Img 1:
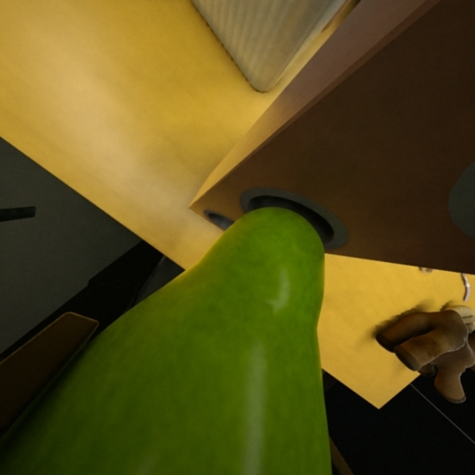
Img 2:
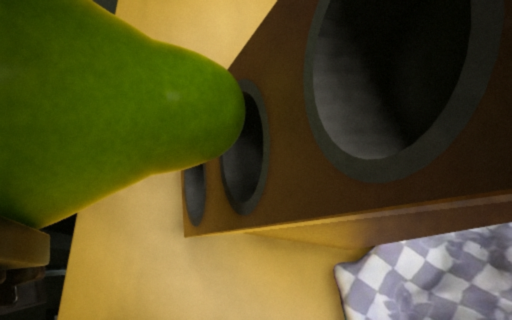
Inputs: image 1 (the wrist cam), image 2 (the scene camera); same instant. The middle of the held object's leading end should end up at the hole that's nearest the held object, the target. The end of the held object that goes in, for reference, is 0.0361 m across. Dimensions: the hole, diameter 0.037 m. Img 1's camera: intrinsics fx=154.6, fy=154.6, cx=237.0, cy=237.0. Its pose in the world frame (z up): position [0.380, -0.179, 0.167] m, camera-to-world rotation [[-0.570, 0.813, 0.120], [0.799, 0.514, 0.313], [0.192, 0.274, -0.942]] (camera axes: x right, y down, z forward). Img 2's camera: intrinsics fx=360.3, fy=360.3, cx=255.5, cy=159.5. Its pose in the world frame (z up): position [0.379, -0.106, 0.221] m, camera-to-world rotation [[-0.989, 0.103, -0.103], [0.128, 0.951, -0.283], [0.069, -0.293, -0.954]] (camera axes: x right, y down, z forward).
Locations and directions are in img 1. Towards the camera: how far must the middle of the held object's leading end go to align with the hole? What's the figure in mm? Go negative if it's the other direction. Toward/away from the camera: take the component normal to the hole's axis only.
-13
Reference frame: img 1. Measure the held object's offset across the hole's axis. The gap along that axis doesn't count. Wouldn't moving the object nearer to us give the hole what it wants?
No
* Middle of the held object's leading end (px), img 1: (288, 217)
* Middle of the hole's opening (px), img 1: (286, 223)
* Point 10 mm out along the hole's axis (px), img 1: (276, 243)
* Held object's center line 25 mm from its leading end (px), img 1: (256, 284)
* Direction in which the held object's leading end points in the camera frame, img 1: [0.47, -0.86, 0.19]
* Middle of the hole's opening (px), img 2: (240, 147)
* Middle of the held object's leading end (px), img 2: (239, 113)
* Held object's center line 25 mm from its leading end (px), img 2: (157, 109)
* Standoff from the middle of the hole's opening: 3 mm
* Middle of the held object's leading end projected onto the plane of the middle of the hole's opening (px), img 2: (249, 113)
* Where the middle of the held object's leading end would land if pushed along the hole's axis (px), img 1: (292, 209)
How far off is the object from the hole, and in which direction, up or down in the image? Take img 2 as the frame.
11 mm up
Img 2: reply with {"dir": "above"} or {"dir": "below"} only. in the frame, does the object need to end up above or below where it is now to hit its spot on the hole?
{"dir": "below"}
